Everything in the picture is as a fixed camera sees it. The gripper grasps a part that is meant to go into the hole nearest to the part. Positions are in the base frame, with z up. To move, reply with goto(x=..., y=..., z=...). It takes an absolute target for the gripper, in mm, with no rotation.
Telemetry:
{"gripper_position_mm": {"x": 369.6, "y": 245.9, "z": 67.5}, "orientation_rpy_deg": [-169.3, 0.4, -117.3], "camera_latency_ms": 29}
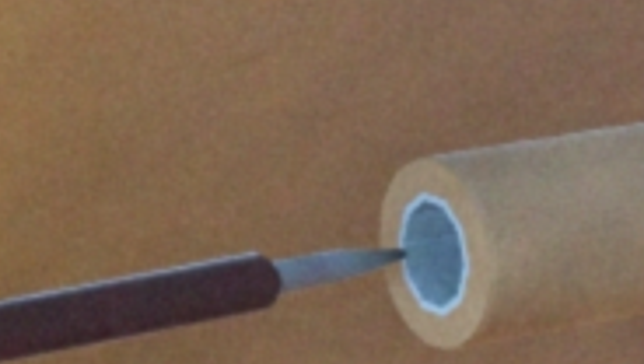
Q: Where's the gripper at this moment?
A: {"x": 369.6, "y": 245.9, "z": 67.5}
